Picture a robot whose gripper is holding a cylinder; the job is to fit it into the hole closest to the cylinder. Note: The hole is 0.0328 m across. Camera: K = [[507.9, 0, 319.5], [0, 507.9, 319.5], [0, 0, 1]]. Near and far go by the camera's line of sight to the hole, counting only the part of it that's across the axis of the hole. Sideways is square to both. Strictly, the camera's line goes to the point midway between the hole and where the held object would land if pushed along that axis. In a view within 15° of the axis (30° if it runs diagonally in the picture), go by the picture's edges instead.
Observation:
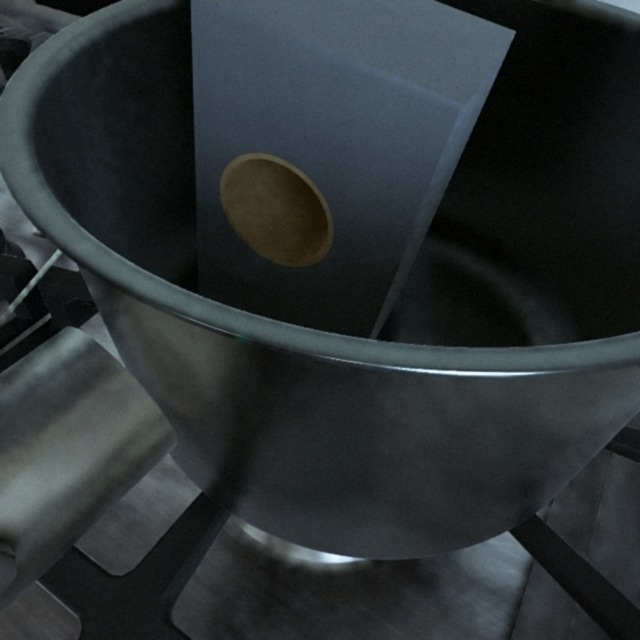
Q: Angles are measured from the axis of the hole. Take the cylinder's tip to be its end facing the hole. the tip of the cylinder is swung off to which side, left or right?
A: right
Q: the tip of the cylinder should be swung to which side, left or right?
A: left
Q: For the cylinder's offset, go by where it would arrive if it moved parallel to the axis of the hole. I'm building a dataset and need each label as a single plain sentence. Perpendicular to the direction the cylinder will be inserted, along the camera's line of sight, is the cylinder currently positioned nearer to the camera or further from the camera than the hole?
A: It is positioned nearer to the camera.
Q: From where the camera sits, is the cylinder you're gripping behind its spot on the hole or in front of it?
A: In front
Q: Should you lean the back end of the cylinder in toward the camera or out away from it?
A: toward
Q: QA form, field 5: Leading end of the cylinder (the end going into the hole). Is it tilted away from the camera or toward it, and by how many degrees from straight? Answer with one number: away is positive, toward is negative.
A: -9°
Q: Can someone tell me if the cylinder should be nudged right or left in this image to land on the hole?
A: It should be nudged left.
